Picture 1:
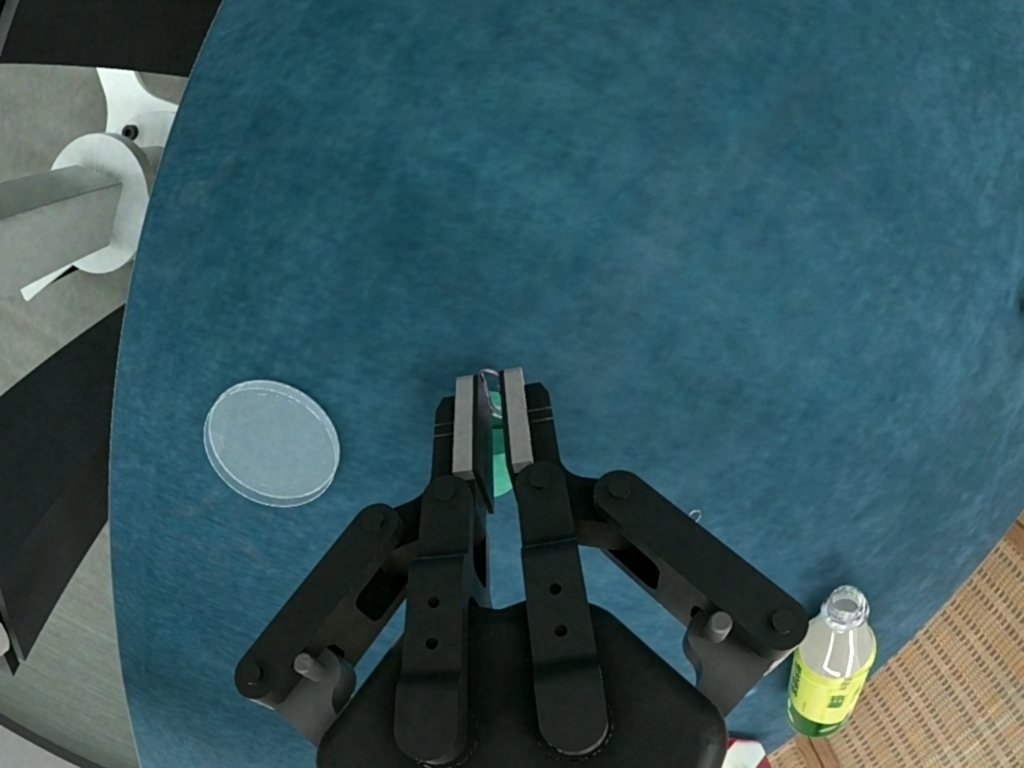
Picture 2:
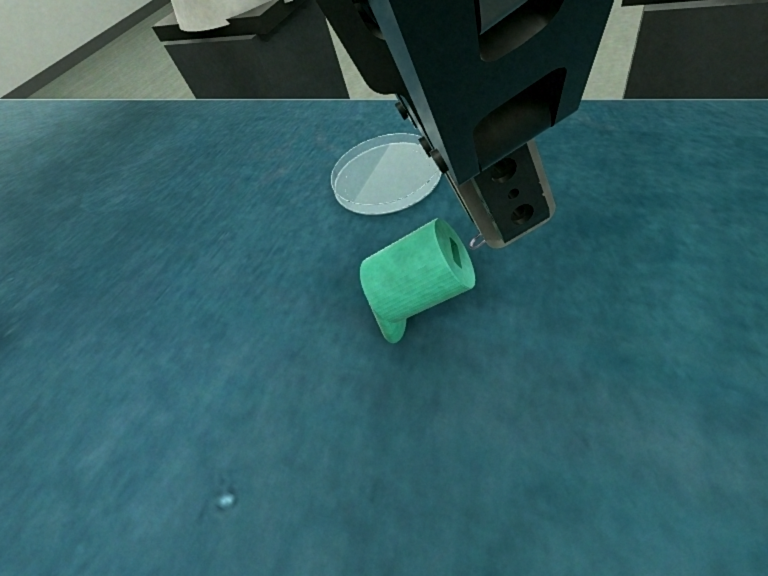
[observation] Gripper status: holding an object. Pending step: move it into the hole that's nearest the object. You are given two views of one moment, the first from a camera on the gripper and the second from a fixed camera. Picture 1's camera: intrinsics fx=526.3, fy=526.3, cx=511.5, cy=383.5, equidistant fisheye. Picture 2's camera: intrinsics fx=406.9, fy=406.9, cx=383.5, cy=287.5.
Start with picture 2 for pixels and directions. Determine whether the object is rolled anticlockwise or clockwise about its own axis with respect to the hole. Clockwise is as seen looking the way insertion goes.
clockwise
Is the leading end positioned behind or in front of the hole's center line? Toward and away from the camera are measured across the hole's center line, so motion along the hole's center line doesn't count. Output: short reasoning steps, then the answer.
Picture 2: leading end at (469, 247), hole at (455, 252)
Picture 1: leading end at (502, 418), hole at (490, 422)
Let g be the gap along the axis, d the offset away from picture 2's camera, and s the offset downward in picture 2
s ≈ 0.7 mm
In picture 2 it looks 4.8 mm out along the axis: 0.96 g + 0.29 d = 4.8
In picture 1 it looks 4.1 mm across the axis (right is positive): -0.78 d + 0.62 s = 4.1
Solving: g = 6.4 mm, d = -4.7 mm
Answer: in front
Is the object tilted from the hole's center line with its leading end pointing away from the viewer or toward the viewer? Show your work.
If it were straight, the object would be seen about 75° from end-on
It's seen about 82° from end-on
Its back end leans 82 - 75 = 7° away from the viewer, so its leading end points toward the viewer
Answer: toward
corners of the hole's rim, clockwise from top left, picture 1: (472, 415), (507, 414), (508, 428), (472, 429)
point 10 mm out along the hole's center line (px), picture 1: (491, 405)
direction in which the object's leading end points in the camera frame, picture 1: [0.15, 0.55, 0.82]
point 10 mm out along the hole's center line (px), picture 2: (481, 239)
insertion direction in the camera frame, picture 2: [-0.78, 0.40, 0.47]
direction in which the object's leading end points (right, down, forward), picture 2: [-0.72, 0.60, 0.35]
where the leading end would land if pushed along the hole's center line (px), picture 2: (453, 256)
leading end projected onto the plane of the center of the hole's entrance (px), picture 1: (501, 428)
